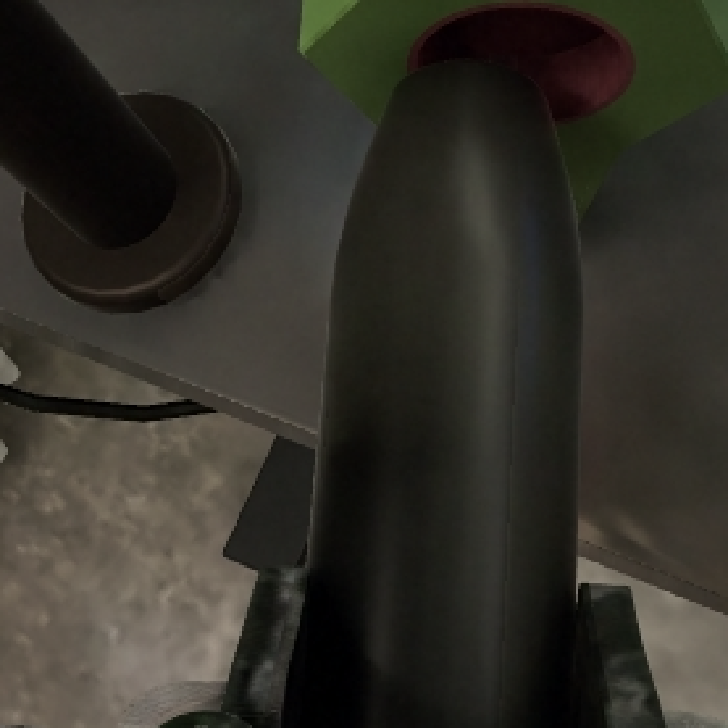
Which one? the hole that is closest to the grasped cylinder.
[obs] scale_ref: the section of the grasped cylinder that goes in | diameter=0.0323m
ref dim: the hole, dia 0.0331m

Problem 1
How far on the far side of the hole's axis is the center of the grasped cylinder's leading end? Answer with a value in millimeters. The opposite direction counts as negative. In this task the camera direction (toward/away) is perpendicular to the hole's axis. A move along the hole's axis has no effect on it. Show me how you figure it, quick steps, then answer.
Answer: Leading end at (468, 98), hole at (520, 70)
Gap along the axis ≈ 2.0 mm
Pushed straight in, it lands at (469, 86)
Its miss has a component of 18.3 px further from the camera
Scale that way ≈ 3.43 px/mm
Offset = 18.3 / 3.43 = 5.3 mm
Final answer: +5.3
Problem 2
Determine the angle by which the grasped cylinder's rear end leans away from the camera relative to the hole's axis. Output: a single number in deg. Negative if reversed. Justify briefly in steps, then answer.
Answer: If it were straight, the grasped cylinder would be seen about 60° from end-on
It's seen about 59° from end-on
Its rear end leans 60 - 59 = 1° nearer to the camera, so its leading end points further from the camera
Final answer: -1
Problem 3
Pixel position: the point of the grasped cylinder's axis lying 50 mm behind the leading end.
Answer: (450, 398)
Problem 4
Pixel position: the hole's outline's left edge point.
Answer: (413, 66)
